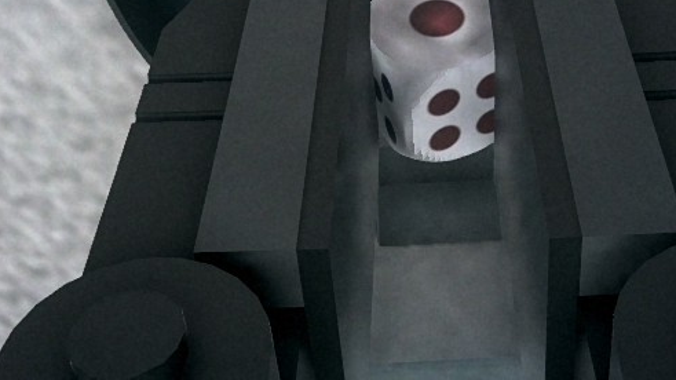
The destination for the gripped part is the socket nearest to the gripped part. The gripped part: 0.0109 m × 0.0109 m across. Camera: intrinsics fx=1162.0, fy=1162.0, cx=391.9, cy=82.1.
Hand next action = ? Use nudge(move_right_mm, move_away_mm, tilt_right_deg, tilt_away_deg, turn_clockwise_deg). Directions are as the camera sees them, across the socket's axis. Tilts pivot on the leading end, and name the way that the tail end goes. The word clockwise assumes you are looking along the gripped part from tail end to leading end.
nudge(-0.4, 6.9, 0, -1, 21)
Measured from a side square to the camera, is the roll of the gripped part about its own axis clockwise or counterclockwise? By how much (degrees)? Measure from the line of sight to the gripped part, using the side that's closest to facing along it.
Counterclockwise, 24°
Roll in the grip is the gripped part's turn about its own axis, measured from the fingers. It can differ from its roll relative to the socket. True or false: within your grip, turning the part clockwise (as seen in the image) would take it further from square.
False
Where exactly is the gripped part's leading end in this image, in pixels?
[440, 113]
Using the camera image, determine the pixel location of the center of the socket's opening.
[438, 191]
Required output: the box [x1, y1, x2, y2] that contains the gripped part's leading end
[356, 52, 528, 180]
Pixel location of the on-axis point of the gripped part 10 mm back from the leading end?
[437, 26]
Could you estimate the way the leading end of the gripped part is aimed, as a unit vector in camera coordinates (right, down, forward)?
[0.05, 0.69, 0.72]
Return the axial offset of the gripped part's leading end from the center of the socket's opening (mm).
20 mm
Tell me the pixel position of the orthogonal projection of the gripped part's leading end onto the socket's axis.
[434, 55]
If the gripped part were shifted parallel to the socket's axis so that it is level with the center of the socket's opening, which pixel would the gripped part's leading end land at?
[444, 248]
